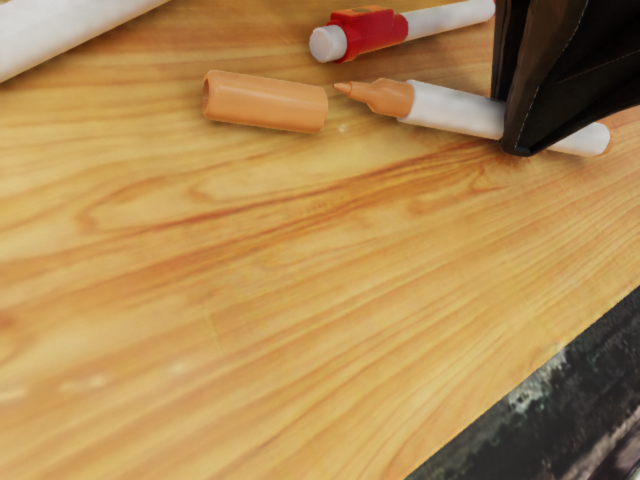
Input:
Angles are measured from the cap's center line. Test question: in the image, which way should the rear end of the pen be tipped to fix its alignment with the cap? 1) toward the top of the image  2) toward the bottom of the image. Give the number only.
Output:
1

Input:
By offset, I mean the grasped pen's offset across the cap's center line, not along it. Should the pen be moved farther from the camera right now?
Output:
No

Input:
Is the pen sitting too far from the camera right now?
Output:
Yes

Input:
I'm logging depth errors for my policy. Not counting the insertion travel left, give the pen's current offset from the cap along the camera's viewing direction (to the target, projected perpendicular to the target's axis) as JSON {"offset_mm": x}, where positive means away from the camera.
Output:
{"offset_mm": 4.4}

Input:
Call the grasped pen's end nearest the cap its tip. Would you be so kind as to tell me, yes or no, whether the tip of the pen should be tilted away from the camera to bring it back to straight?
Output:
No

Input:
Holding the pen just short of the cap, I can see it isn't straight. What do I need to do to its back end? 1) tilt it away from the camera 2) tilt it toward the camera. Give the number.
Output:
1

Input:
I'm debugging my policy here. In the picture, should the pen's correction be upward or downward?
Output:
Downward

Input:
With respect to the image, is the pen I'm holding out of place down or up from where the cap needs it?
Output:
up

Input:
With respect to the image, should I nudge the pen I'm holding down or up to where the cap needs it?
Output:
down
